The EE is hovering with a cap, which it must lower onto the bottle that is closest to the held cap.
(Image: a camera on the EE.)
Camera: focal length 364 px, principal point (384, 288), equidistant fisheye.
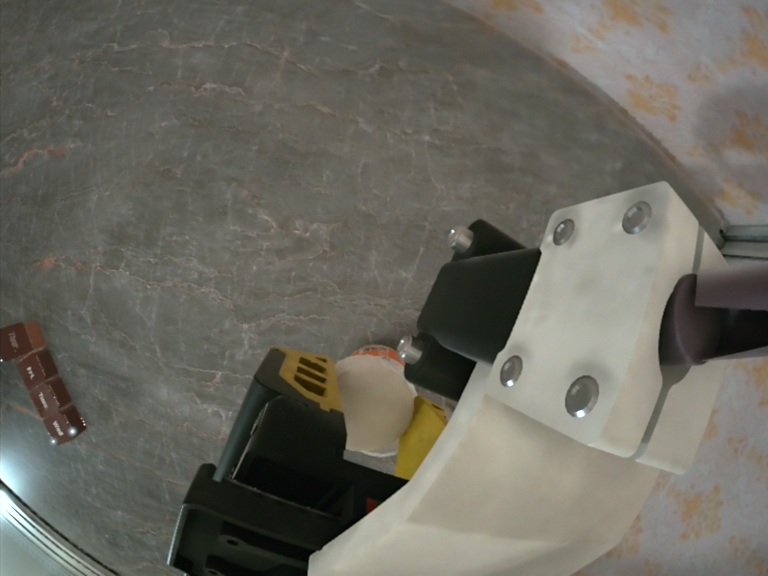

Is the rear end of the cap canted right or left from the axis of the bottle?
Right
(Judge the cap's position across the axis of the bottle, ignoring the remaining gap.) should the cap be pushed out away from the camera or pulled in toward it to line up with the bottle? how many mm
pushed out away from the camera, 21.7 mm
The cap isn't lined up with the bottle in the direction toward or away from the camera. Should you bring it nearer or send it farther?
Farther
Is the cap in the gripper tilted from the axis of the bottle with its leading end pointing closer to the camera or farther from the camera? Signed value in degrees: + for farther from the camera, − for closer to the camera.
-1
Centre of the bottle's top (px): (382, 428)
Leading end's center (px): (361, 397)
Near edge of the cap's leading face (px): (358, 354)
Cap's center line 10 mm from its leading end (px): (365, 406)
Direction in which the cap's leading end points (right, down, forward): [-0.21, -0.12, 0.97]
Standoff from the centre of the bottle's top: 8.6 mm
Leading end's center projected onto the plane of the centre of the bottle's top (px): (361, 390)
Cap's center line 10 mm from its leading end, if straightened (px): (362, 406)
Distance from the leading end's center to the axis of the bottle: 23.5 mm
